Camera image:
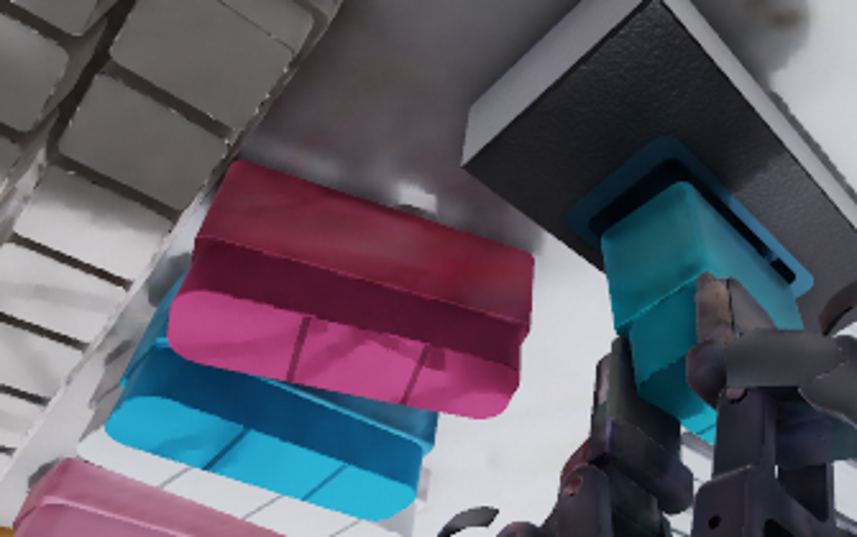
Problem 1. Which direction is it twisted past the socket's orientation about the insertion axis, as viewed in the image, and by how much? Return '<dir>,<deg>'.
clockwise,3
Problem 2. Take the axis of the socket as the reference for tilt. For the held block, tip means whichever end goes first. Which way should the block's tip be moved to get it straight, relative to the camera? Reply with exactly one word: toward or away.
away
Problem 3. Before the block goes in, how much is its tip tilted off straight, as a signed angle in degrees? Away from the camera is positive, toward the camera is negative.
-4°
